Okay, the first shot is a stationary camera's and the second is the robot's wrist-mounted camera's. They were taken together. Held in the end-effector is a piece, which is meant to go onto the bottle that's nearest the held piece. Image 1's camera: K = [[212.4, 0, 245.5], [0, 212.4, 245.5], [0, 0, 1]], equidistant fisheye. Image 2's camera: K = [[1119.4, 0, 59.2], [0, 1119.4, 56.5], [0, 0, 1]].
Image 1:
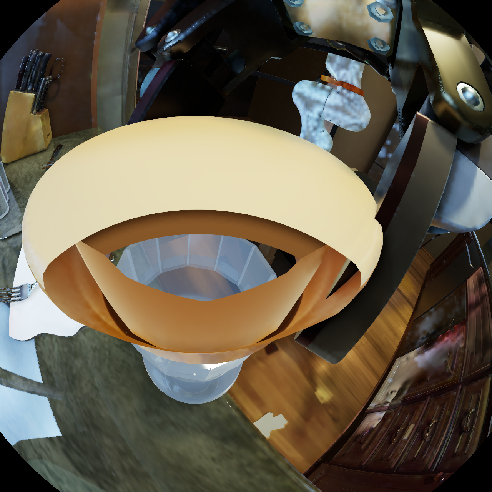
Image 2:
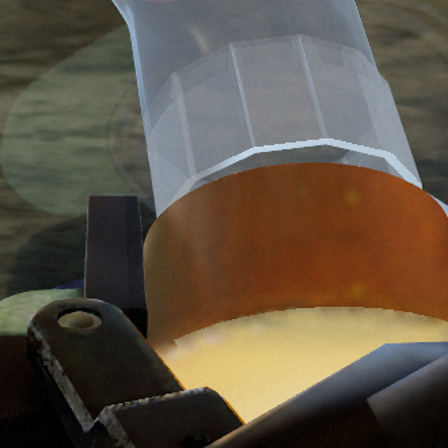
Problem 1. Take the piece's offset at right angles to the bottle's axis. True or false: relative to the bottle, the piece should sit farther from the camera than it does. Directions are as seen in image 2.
True
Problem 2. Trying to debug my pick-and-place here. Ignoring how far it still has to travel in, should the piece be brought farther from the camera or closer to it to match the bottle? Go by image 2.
Farther
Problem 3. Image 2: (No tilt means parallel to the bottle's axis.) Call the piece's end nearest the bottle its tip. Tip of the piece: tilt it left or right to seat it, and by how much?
Left by 5°
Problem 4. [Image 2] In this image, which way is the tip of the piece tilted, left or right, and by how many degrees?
Right, 5 degrees
